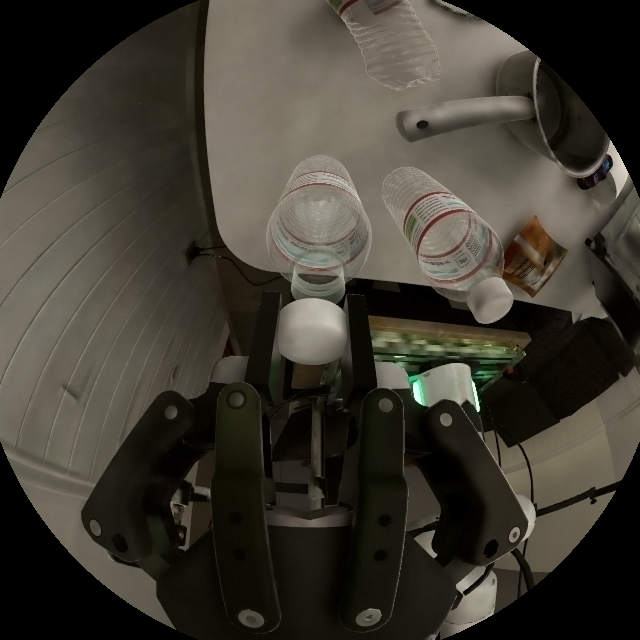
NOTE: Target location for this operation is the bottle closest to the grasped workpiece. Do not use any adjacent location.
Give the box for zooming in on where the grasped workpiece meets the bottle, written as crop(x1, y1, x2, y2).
crop(240, 210, 400, 370)
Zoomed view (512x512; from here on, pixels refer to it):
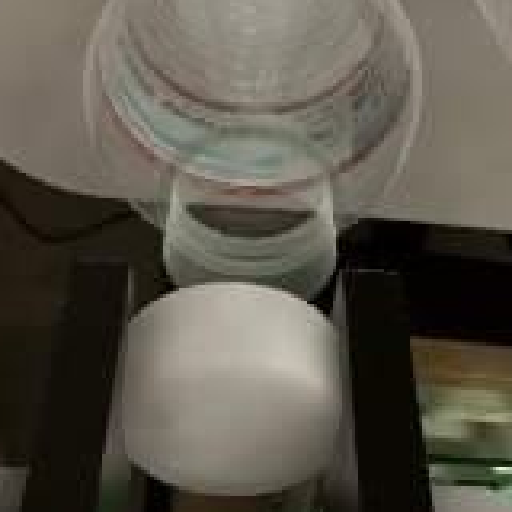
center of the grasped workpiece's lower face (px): (231, 364)
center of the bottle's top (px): (250, 208)
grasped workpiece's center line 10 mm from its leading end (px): (229, 430)
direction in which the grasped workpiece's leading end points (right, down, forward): [0.00, -0.75, 0.67]
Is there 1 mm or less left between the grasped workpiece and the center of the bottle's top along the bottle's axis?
no
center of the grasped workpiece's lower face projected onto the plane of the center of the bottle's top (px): (238, 217)
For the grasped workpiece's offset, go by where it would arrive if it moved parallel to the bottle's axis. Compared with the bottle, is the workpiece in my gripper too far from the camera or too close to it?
It's too far from the camera.
